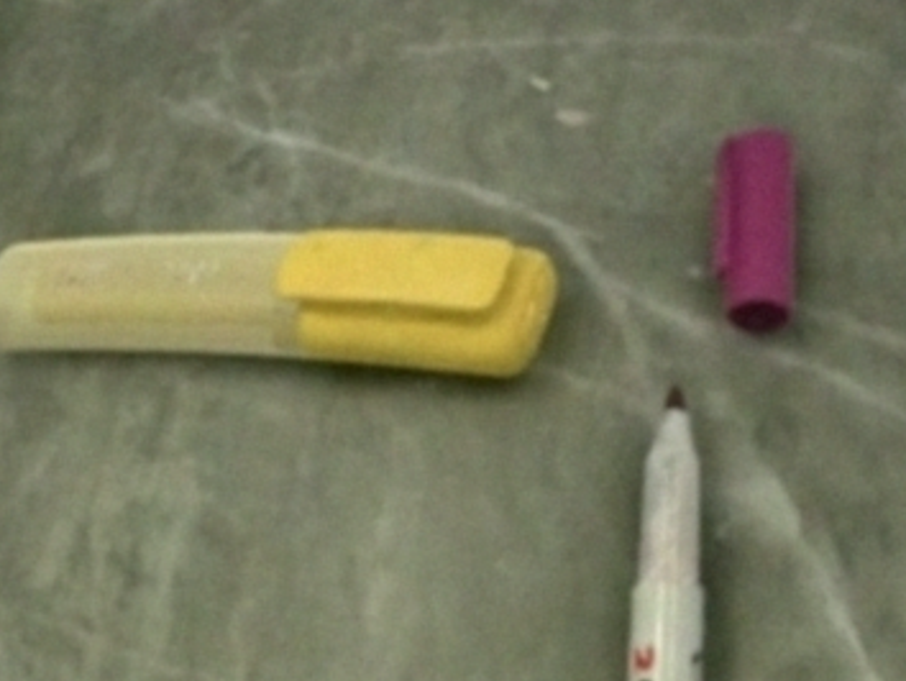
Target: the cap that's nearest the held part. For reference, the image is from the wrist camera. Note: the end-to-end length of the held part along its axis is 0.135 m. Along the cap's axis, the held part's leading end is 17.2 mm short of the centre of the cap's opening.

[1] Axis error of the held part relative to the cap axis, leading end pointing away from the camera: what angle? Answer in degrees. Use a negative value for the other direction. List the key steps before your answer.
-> If it were straight, the held part would be seen about 58° from end-on
It's seen about 57° from end-on
Its rear end leans 58 - 57 = 1° toward the camera, so its leading end points away from the camera
Final answer: 1

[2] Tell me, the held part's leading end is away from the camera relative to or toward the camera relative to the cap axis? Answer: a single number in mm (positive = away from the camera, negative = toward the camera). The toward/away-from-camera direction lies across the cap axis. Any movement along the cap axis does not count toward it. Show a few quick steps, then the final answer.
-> Leading end at (675, 386), cap at (759, 316)
Gap along the axis ≈ 17.2 mm
Pushed straight in, it lands at (679, 300)
Its miss has a component of 14.4 px toward the camera
Scale that way ≈ 3.43 px/mm
Offset = 14.4 / 3.43 = 4.2 mm
Final answer: -4.2
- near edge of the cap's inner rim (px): (760, 300)
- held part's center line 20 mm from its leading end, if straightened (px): (670, 498)
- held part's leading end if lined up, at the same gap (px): (758, 402)
